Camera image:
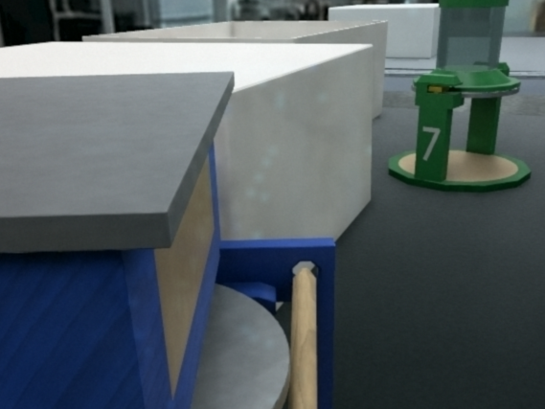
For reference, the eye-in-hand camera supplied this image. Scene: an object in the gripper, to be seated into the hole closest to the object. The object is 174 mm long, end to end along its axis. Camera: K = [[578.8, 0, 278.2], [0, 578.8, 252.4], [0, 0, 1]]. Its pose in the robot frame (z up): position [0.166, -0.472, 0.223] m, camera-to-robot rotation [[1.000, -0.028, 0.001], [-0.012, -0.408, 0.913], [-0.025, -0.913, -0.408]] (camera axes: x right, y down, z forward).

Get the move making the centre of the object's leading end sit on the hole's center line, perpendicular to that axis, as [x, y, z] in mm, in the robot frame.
[0.5, 0.0, -2.8]

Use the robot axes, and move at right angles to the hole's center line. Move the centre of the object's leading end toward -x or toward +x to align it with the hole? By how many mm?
0 mm

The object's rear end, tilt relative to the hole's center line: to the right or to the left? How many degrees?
5° left

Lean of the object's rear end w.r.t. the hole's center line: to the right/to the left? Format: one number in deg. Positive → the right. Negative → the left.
-5

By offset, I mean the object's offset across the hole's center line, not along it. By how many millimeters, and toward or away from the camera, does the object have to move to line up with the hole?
3 mm away from the camera.

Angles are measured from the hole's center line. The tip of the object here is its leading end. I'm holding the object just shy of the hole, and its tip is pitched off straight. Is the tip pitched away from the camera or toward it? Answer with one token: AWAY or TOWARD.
TOWARD

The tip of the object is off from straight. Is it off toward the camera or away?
toward

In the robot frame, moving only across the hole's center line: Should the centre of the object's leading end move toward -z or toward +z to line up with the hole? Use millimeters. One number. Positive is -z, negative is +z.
3

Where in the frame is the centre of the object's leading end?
[304, 270]

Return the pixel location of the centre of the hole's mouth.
[305, 274]

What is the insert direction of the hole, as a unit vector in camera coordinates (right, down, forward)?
[-0.01, -0.42, 0.91]

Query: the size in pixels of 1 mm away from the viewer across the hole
2.4

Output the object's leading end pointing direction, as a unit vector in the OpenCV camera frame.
[0.04, -0.63, 0.78]

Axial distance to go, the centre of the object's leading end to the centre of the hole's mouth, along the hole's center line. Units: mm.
3 mm

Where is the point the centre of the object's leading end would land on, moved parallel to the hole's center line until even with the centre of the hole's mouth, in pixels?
[304, 267]
